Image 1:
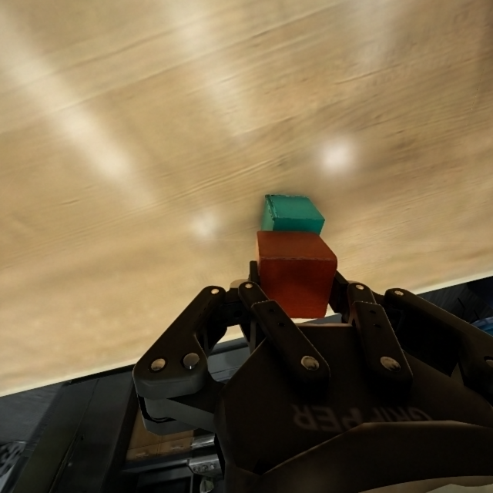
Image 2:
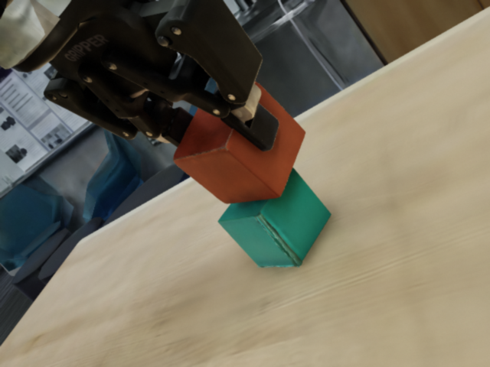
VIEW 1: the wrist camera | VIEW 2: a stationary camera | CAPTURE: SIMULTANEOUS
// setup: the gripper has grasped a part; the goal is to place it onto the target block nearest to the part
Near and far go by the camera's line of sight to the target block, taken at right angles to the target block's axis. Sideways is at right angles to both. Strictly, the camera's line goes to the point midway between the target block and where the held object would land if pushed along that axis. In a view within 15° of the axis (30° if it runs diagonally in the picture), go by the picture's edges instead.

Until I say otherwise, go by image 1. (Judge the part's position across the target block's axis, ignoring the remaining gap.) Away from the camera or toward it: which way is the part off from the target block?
away

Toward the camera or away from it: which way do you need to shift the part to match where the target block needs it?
Toward

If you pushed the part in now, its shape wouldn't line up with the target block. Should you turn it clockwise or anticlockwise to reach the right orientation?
Turn it clockwise.

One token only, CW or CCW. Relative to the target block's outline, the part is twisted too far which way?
CCW

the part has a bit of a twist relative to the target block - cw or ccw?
ccw

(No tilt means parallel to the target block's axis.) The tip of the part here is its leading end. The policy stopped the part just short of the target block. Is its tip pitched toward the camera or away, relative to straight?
Its tip is pitched away from the camera.

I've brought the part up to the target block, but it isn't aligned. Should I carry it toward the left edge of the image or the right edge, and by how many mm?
The right edge, 14.4 mm

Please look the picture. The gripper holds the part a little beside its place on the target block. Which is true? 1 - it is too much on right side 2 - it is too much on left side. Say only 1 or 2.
2

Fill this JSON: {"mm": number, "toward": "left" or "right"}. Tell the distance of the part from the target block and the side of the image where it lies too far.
{"mm": 14.4, "toward": "left"}
